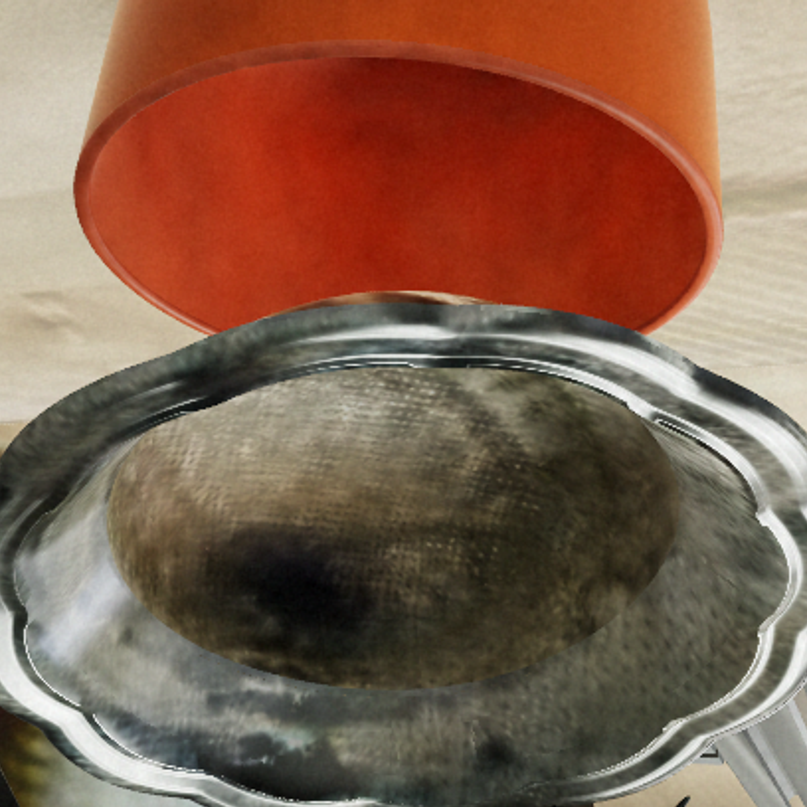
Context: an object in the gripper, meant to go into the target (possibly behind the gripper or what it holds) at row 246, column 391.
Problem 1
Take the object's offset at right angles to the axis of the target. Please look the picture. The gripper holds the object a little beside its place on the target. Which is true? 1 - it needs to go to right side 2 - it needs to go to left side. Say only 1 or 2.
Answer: 2

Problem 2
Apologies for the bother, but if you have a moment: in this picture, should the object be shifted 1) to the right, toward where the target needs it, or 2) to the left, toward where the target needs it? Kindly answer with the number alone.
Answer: 2

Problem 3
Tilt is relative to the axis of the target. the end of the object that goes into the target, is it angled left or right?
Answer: left

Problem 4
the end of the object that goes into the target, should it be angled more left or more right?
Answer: right

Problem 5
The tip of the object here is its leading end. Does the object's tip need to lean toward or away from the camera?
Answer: It needs to lean toward the camera.

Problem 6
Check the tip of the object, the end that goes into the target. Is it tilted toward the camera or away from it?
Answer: Away from it

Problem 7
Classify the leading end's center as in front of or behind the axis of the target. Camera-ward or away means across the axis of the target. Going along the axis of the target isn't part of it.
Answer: Behind

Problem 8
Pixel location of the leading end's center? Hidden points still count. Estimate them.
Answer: (388, 419)

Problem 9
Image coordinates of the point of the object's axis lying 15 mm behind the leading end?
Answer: (393, 522)

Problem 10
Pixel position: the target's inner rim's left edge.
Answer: (90, 219)

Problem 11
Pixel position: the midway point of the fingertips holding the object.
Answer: (234, 556)

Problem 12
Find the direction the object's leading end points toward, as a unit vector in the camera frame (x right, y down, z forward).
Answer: [0.00, -0.74, 0.67]

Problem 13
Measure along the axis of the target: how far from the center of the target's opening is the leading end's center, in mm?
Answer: 20 mm

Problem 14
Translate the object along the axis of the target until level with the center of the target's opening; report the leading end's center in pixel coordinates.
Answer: (403, 264)

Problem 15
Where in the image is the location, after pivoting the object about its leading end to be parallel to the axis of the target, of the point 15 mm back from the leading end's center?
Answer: (377, 543)
